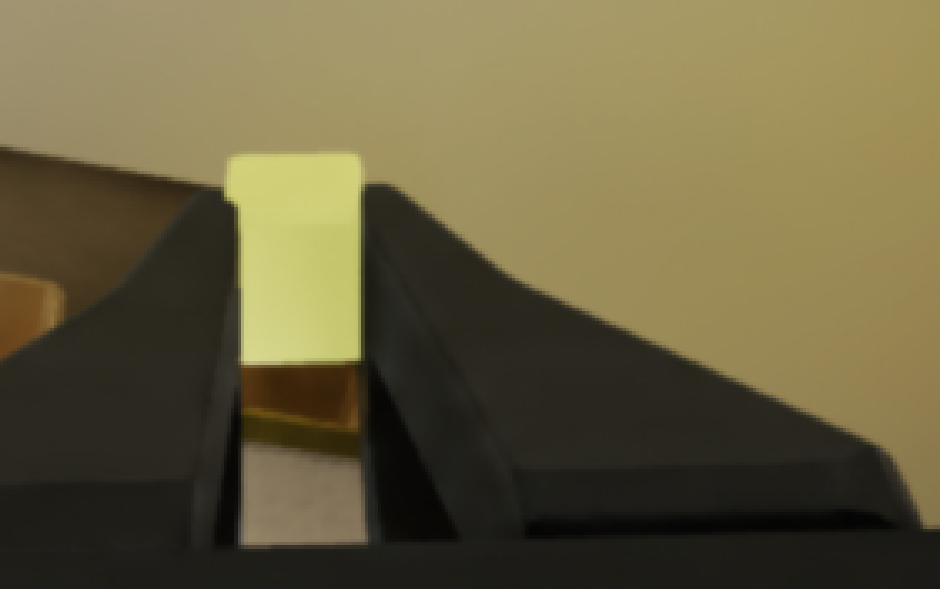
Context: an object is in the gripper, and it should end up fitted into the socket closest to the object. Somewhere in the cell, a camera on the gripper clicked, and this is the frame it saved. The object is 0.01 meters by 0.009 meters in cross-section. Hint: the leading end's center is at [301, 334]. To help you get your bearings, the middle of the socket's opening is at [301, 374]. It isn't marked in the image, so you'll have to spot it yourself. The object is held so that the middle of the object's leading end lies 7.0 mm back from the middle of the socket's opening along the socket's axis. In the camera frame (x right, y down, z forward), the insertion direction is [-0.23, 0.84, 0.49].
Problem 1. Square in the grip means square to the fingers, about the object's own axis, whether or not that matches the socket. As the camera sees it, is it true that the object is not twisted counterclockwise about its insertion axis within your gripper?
Yes
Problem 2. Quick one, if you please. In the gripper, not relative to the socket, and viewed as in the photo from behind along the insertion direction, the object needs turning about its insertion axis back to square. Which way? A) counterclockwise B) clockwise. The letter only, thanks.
A
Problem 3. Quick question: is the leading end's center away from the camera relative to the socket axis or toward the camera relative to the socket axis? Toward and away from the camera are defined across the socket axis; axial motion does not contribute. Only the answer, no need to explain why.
Toward
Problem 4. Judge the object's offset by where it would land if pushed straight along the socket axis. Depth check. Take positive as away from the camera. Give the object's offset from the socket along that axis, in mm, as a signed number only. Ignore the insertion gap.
-4.5
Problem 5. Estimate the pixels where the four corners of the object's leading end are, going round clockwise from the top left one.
[237, 300], [367, 297], [366, 369], [232, 372]
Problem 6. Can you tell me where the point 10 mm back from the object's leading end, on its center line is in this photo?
[295, 225]
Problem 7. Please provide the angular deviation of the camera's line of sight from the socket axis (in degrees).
53
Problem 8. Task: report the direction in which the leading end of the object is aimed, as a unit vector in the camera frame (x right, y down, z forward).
[0.05, 0.87, 0.49]
